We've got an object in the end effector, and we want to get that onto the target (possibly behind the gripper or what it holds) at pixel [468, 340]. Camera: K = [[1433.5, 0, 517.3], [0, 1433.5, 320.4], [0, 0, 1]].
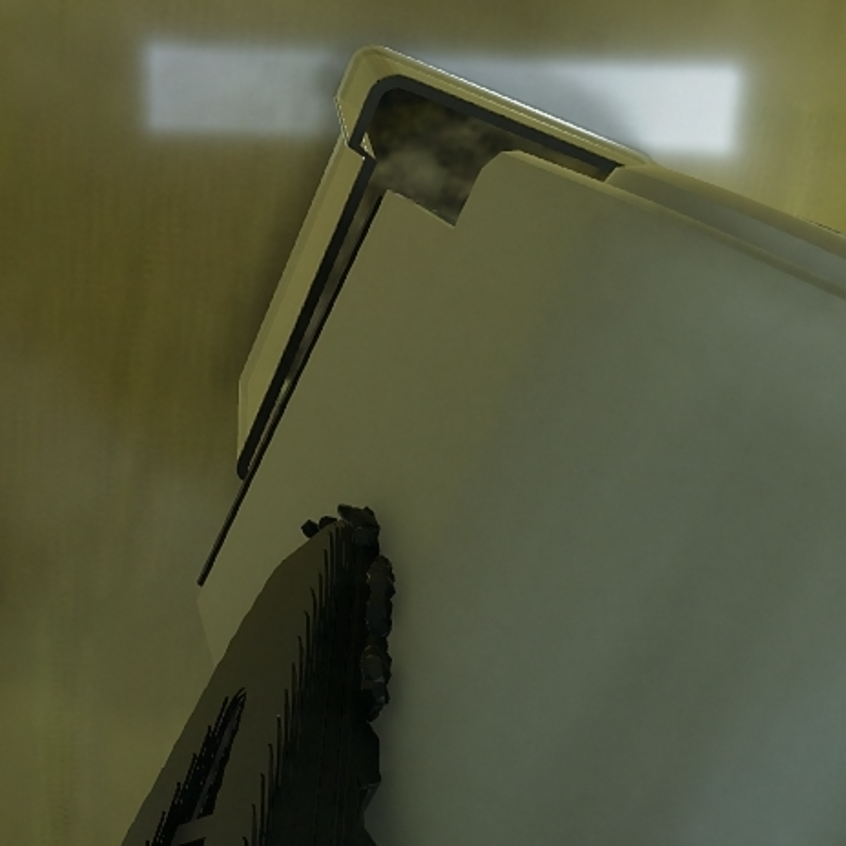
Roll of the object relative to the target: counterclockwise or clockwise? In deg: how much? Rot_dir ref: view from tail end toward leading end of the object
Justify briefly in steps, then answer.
Across its leading end, its midline runs from [388, 654] to [571, 272]
Matched to the target, that would run from [403, 658] to [556, 266]
So it's rolled about 5° clockwise
Answer: 5 deg clockwise

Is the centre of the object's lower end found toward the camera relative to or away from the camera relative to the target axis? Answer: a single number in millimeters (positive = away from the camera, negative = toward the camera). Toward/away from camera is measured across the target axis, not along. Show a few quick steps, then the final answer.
Leading end at [479, 466], target at [468, 340]
Gap along the axis ≈ 22.6 mm
Pushed straight on, it lands at [453, 384]
Its miss has a component of 36.5 px away from the camera
Scale that way ≈ 7.11 px/mm
Offset = 36.5 / 7.11 = 5.1 mm
Answer: 5.1

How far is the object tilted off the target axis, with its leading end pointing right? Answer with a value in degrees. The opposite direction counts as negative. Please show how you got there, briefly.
Leading end at [479, 466]
50 mm back along its center line: [655, 662]
If it were straight, that would be at [565, 748]
The difference has a component of 111.9 px right
At about 12.19 px/mm, that's 111.9 / 12.19 = 9.2 mm
Its tail end leans asin(9.2 / 50) = 11° that way, so its leading end points left
Answer: -11

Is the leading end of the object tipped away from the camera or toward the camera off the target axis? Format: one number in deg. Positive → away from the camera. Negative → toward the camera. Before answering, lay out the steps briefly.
Leading end at [479, 466]
50 mm back along its center line: [655, 662]
If it were straight, that would be at [565, 748]
The difference has a component of 43.5 px toward the camera
At about 9.79 px/mm, that's 43.5 / 9.79 = 4.4 mm
Its tail end leans asin(4.4 / 50) = 5° that way, so its leading end points away from the camera
Answer: 5
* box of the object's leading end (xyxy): [192, 185, 741, 711]
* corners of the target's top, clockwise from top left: [379, 64], [727, 205], [543, 575], [210, 474]
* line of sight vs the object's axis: 26 deg
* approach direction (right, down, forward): [-0.17, -0.37, 0.91]
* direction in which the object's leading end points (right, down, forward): [-0.31, -0.23, 0.92]
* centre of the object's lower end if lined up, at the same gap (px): [495, 418]
